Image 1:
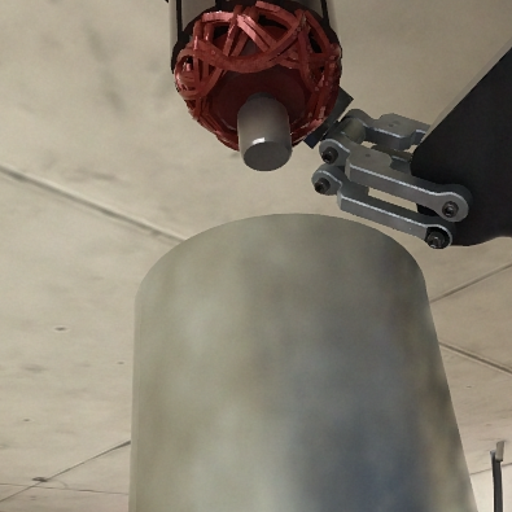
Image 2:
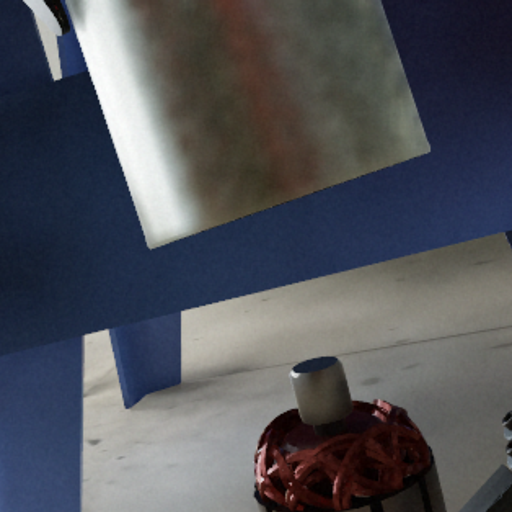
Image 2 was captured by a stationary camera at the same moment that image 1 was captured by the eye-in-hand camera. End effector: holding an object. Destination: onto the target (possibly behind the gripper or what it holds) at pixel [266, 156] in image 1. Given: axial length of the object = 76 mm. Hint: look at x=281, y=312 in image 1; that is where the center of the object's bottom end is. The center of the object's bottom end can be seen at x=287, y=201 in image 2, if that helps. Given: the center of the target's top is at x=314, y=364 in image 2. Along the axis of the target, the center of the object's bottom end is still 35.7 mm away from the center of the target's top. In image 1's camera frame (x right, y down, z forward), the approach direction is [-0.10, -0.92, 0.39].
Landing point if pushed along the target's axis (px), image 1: x=268, y=171
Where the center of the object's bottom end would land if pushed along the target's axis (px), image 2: x=328, y=367
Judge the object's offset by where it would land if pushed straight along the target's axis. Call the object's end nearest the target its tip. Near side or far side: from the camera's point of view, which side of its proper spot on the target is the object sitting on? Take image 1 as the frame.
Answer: Far side
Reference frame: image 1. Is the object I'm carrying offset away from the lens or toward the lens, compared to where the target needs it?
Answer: It's offset away from the lens.
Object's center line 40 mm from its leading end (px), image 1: x=300, y=500
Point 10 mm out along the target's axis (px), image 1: x=270, y=194
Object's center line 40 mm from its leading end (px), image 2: x=223, y=11
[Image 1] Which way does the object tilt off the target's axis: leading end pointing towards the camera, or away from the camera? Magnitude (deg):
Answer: Away, 8°
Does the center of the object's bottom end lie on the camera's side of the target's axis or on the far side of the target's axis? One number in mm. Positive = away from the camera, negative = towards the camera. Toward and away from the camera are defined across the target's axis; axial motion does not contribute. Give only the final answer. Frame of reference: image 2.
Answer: -4.3
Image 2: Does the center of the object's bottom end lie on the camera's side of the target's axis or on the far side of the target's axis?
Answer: Camera's side
